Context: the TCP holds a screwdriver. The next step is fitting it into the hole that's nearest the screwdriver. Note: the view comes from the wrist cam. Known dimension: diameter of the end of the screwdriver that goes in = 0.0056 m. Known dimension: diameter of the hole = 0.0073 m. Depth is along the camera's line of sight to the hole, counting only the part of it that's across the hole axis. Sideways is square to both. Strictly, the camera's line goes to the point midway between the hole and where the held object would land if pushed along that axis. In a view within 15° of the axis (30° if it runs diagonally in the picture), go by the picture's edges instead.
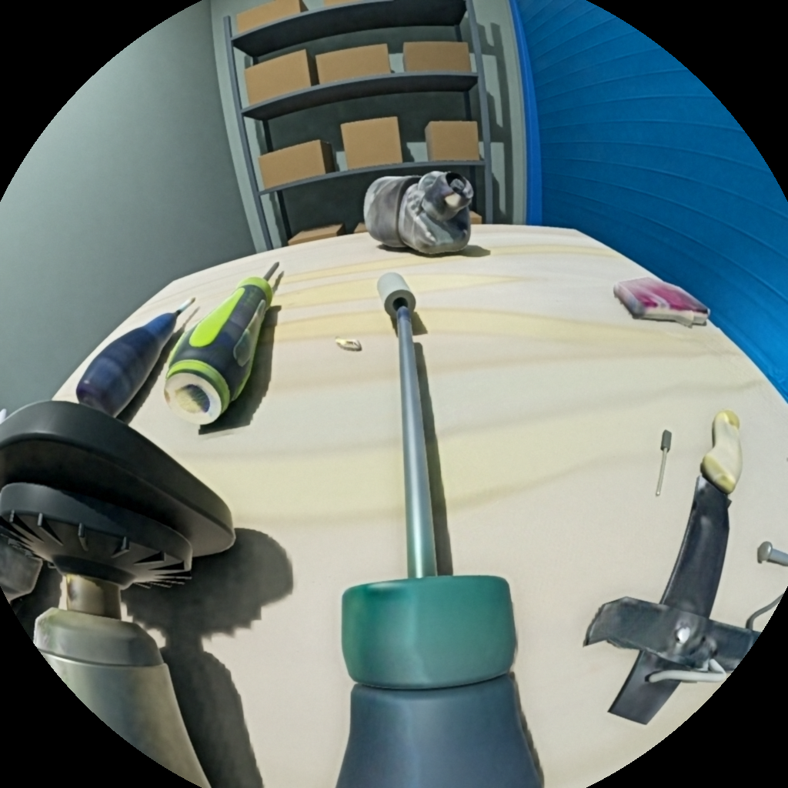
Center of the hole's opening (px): (400, 304)
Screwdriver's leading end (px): (402, 309)
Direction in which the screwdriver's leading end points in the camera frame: [-0.01, -0.67, 0.74]
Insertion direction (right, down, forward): [-0.18, -0.65, 0.74]
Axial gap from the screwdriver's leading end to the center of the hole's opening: 5.8 mm
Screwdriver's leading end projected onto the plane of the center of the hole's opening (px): (400, 304)
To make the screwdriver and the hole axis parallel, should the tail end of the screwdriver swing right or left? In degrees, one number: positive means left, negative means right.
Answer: -9
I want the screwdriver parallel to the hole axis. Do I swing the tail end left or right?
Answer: Right
